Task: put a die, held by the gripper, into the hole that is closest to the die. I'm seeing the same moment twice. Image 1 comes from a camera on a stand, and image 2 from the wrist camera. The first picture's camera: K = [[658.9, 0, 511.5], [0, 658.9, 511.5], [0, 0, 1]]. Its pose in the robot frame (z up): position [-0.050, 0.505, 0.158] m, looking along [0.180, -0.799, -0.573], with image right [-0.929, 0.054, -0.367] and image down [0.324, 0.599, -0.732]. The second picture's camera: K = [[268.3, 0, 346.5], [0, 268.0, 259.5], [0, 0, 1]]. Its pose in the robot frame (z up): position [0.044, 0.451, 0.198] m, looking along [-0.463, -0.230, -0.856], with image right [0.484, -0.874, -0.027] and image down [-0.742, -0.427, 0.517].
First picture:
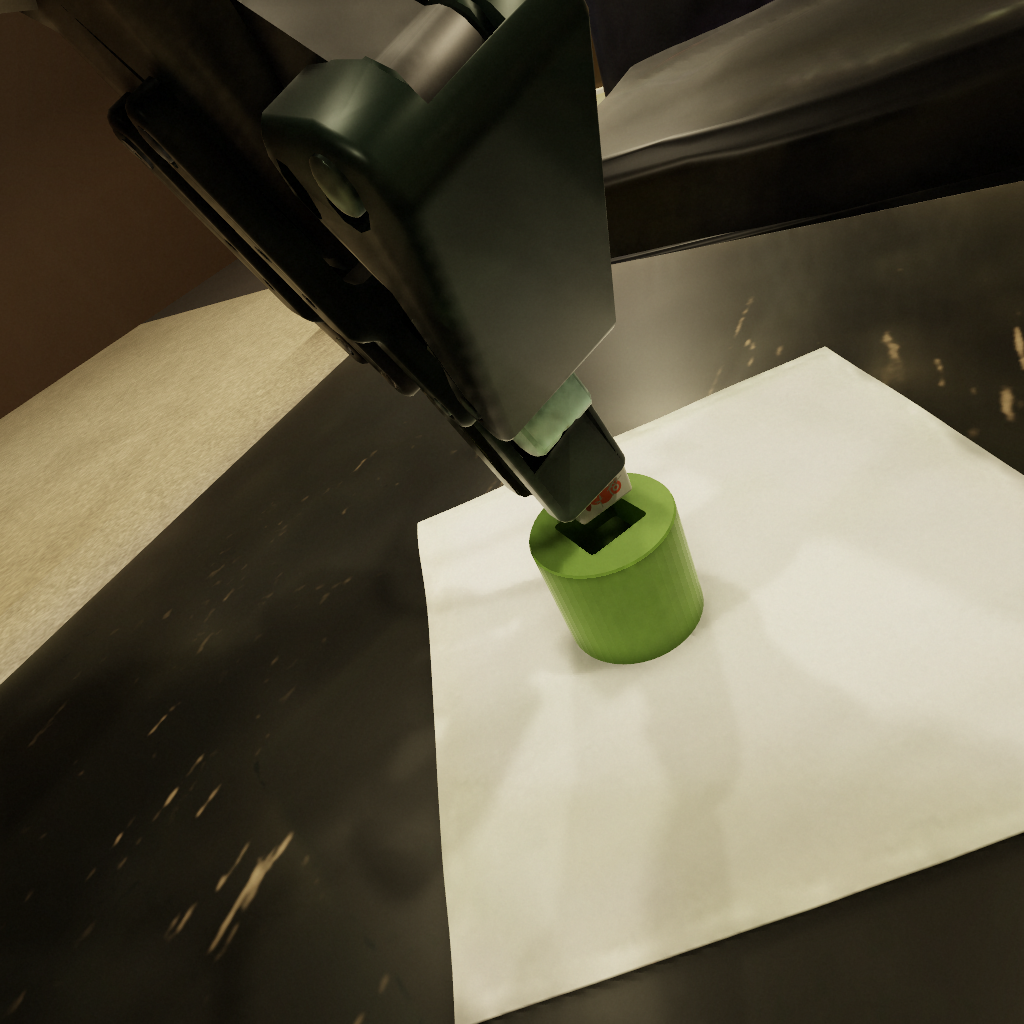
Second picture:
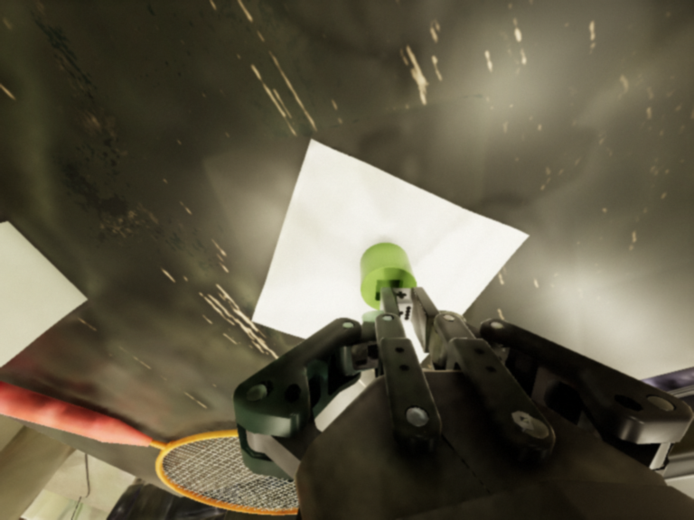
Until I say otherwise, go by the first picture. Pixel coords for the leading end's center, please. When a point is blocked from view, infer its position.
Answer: [591, 497]
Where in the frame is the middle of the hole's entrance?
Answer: [599, 520]
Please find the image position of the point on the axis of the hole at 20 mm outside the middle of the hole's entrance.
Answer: [573, 457]
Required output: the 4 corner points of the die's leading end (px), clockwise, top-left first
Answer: [550, 503], [598, 469], [634, 490], [584, 527]
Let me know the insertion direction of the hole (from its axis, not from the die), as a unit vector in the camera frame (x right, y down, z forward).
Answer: [0.37, 0.73, 0.57]
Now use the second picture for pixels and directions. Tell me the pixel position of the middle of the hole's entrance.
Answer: [388, 290]
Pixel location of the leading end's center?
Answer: [397, 297]
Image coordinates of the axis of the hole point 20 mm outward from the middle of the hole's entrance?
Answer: [392, 311]
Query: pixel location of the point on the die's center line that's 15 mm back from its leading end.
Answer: [401, 312]
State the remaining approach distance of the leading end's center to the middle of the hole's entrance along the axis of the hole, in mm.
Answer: 2.6 mm
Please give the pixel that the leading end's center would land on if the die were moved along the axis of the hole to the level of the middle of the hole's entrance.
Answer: [397, 294]
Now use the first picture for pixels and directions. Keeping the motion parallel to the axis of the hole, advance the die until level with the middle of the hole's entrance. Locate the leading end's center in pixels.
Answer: [594, 505]
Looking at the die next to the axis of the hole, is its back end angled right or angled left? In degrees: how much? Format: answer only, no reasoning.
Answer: Left, 1 degree
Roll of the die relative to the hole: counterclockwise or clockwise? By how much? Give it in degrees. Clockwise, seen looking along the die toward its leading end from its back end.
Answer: Clockwise, 1 degree
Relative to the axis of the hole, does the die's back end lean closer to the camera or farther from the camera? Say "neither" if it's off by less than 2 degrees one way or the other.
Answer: neither
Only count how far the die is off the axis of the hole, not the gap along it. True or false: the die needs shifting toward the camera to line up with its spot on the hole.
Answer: True
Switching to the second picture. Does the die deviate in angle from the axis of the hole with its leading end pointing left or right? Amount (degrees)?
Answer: Left, 1 degree
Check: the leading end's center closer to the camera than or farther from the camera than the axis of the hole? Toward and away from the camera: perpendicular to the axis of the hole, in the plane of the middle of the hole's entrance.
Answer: Farther
